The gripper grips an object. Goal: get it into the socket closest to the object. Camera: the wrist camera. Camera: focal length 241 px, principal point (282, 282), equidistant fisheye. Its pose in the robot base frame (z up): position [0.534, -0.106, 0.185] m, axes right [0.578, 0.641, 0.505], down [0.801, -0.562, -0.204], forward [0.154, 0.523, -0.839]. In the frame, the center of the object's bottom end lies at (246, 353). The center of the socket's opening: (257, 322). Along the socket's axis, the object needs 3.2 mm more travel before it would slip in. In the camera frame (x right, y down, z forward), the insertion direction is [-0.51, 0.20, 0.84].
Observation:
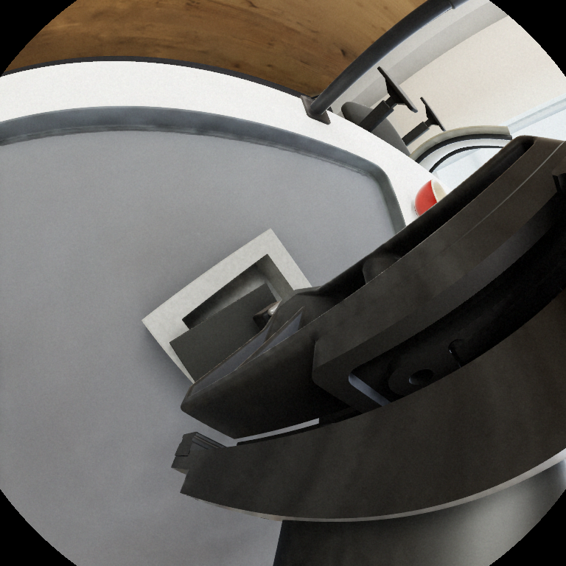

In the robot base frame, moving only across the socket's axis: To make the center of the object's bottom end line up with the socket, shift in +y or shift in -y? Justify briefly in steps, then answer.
Move down in the image ≈ -19.1 mm, along [0.76, -0.65, 0.00]
Move away from the camera ≈ 8.7 mm, along [0.65, 0.76, 0.00]
y: -19.1 × -0.65 + 8.7 × 0.76 = 19.0 mm
Answer: +y

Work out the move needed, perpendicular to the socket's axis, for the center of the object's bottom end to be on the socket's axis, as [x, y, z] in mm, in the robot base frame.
[-8.9, 19.0, 0.0]

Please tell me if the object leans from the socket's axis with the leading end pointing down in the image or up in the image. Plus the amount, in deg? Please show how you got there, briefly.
Leading end at (246, 353)
10 mm back along its center line: (253, 353)
If it were straight, that would be at (253, 354)
The difference has a component of 0.4 px up in the image
At about 1.75 px/mm, that's 0.4 / 1.75 = 0.2 mm
Its tail end leans asin(0.2 / 10) = 1° that way, so its leading end points down in the image
Answer: down, 1°

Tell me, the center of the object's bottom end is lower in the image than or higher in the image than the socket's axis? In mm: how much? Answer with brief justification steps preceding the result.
Leading end at (246, 353), socket at (257, 322)
Gap along the axis ≈ 3.2 mm
Pushed straight in, it lands at (244, 352)
Its miss has a component of 30.6 px down in the image
Scale that way ≈ 1.6 px/mm
Offset = 30.6 / 1.6 = 19.1 mm
Answer: lower, 19.1 mm

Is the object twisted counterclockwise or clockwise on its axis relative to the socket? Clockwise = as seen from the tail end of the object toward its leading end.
clockwise

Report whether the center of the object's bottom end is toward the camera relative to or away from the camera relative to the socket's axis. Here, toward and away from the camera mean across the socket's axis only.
toward

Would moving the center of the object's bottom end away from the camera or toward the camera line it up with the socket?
away

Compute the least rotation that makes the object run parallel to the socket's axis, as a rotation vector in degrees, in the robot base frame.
[1, 1, 0]

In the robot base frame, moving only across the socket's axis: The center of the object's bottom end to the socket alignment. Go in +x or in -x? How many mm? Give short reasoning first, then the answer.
Move down in the image ≈ -19.1 mm, along [0.76, -0.65, 0.00]
Move away from the camera ≈ 8.7 mm, along [0.65, 0.76, 0.00]
x: -19.1 × 0.76 + 8.7 × 0.65 = -8.9 mm
Answer: -x, 8.9 mm

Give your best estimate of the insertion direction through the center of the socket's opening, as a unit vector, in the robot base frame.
[0.00, 0.00, -1.00]

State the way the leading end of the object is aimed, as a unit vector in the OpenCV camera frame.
[-0.51, 0.23, 0.83]

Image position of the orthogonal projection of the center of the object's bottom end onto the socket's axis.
(259, 321)
